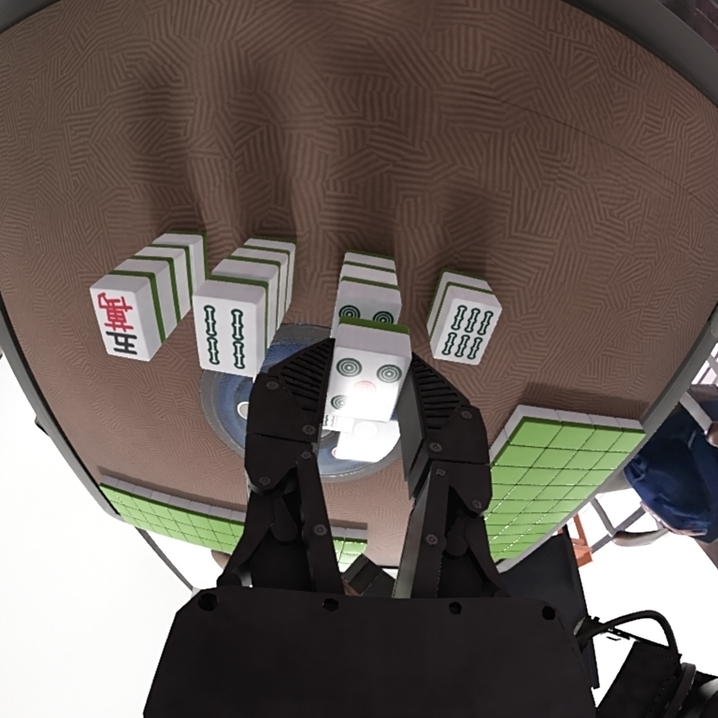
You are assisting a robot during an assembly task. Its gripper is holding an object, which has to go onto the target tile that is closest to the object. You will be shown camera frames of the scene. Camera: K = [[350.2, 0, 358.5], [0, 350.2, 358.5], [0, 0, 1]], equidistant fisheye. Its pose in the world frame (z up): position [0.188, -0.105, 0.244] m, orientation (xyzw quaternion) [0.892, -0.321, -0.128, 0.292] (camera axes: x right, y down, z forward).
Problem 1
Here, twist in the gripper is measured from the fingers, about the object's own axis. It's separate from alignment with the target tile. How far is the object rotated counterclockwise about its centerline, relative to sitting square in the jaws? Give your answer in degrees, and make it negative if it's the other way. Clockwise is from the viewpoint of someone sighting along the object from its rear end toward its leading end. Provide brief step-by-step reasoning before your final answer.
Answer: Across its leading end, its midline runs from (334, 351) to (398, 361)
Square in the fingers, that would run from (334, 351) to (398, 362)
So it's rolled about 1° counterclockwise
Answer: +1
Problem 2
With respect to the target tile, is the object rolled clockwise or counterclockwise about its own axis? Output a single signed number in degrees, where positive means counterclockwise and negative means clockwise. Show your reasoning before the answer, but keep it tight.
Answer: Across its leading end, its midline runs from (334, 351) to (398, 361)
Matched to the target tile, that would run from (334, 351) to (398, 362)
So it's rolled about 0°
Answer: 0
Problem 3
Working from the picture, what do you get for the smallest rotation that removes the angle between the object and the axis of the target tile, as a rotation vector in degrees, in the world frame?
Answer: [-2, 3, 0]
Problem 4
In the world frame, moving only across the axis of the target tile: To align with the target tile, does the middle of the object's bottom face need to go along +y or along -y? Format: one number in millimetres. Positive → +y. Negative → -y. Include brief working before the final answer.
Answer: Move right ≈ -2.9 mm, along [0.74, -0.67, 0.00]
Move to the far side ≈ -2.8 mm, along [-0.67, -0.74, 0.00]
y: -2.9 × -0.67 + -2.8 × -0.74 = 4.0 mm
Answer: +4.0
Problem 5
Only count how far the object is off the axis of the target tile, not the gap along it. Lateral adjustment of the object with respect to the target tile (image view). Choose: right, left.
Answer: Left
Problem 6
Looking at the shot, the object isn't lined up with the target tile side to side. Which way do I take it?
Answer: Left
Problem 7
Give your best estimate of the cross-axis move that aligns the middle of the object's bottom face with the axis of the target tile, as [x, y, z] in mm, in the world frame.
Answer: [-0.3, 4.0, 0.0]
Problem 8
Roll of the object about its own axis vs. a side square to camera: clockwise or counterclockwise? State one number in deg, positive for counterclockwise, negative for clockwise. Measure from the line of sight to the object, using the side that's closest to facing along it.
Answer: -8
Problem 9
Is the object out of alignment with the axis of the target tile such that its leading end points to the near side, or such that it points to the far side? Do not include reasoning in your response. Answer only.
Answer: Near side
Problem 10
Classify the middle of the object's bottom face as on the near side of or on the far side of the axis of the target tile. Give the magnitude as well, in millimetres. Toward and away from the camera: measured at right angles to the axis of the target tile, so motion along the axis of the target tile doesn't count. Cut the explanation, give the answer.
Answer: Far side, 2.8 mm
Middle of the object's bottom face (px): (366, 356)
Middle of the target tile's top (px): (362, 335)
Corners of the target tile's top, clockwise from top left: (337, 292), (402, 304), (383, 373), (326, 364)
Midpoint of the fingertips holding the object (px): (366, 366)
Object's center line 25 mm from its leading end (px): (364, 389)
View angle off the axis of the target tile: 33°
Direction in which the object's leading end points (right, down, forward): [0.05, -0.65, 0.76]
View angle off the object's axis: 40°
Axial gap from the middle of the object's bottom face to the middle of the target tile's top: 16.0 mm
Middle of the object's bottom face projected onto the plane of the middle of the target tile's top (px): (367, 340)
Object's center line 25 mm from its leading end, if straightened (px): (365, 387)
